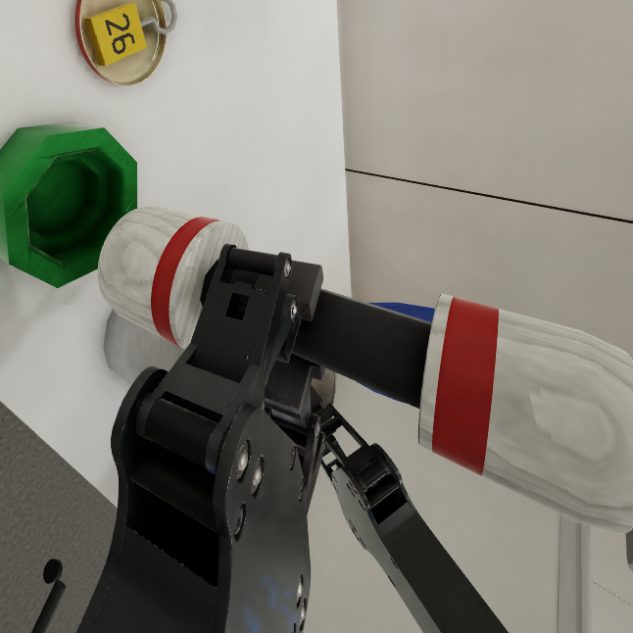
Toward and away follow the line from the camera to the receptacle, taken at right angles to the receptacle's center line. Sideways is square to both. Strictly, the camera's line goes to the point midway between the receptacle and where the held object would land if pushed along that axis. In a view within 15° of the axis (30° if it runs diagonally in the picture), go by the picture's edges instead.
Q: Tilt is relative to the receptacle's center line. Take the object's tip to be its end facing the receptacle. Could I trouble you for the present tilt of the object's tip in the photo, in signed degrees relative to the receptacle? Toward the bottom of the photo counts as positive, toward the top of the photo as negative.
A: +4°
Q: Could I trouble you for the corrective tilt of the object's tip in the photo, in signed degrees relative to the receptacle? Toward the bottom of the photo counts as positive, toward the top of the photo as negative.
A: -4°
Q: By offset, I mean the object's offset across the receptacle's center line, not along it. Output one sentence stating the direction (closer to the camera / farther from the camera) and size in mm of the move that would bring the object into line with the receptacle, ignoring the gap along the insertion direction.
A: Move it 19.9 mm closer to the camera.
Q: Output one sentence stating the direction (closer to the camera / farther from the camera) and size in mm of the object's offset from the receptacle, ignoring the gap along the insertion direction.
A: The object is 19.9 mm farther from the camera.
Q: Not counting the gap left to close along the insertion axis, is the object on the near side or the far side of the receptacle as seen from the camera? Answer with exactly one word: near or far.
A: far
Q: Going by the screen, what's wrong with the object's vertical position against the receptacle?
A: It's low
